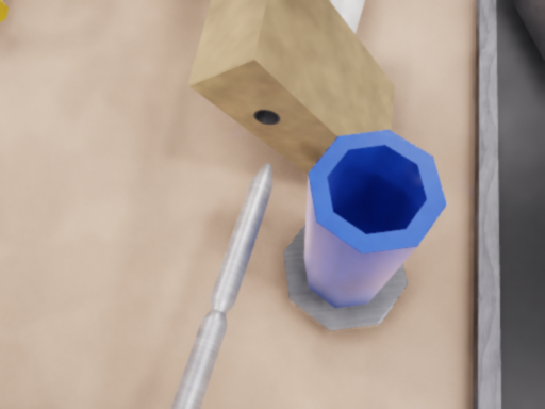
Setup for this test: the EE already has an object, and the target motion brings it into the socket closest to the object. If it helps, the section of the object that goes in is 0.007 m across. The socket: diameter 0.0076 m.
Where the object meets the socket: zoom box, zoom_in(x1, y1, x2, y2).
zoom_in(180, 40, 400, 260)
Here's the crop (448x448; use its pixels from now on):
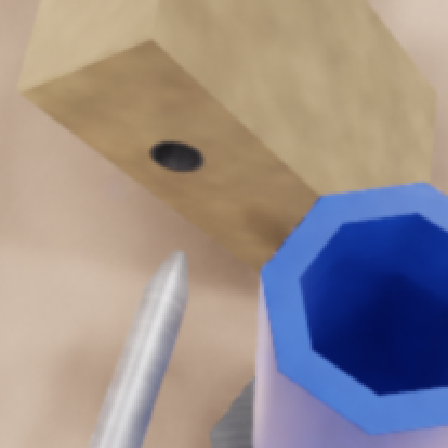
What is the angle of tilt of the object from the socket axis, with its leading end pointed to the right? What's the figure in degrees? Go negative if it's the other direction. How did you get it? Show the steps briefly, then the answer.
Leading end at (179, 255)
30 mm back along its center line: (120, 430)
If it were straight, that would be at (145, 442)
The difference has a component of 26.7 px to the left
At about 7.07 px/mm, that's 26.7 / 7.07 = 3.8 mm
Its back end leans asin(3.8 / 30) = 7° that way, so its leading end points to the right
Answer: 7
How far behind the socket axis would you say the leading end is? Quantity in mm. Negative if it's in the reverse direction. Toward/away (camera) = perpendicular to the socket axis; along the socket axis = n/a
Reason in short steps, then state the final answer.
Leading end at (179, 255), socket at (177, 157)
Gap along the axis ≈ 17.6 mm
Pushed straight in, it lands at (197, 157)
Its miss has a component of 3.5 px toward the viewer
Scale that way ≈ 3.29 px/mm
Offset = 3.5 / 3.29 = 1.1 mm
Answer: -1.1
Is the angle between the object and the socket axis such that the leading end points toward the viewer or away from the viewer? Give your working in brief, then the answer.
If it were straight, the object would be seen about 65° from end-on
It's seen about 59° from end-on
Its back end leans 65 - 59 = 6° toward the viewer, so its leading end points away from the viewer
Answer: away
